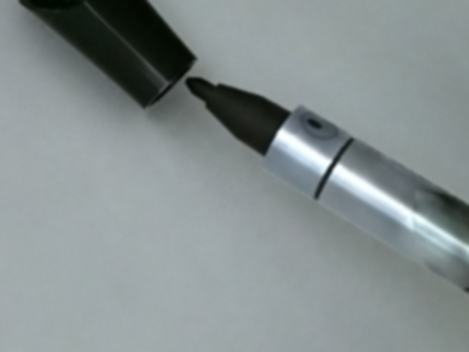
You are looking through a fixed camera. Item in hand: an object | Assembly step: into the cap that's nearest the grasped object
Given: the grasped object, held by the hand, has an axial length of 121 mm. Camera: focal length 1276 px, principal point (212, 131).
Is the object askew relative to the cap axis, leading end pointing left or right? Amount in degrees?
left, 14°
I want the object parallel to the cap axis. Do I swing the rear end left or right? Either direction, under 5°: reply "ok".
left
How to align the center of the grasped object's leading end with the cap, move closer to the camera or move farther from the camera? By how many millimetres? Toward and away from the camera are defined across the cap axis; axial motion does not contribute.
Can't tell exactly from this view: probably between 18.0 mm closer and 2.0 mm farther. A closer look or another angle would help.
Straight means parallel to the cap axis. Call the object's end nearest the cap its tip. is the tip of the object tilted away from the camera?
yes
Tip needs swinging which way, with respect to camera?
Toward the camera.
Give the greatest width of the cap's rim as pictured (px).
65 px
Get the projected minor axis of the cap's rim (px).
5 px
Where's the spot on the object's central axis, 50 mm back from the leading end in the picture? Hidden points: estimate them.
(392, 203)
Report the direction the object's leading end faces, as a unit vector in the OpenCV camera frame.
[-0.84, -0.51, 0.20]
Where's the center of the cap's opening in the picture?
(171, 84)
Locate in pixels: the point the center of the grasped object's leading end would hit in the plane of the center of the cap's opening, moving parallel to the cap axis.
(181, 74)
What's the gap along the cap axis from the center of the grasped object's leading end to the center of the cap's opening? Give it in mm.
1.2 mm
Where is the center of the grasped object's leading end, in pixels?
(185, 79)
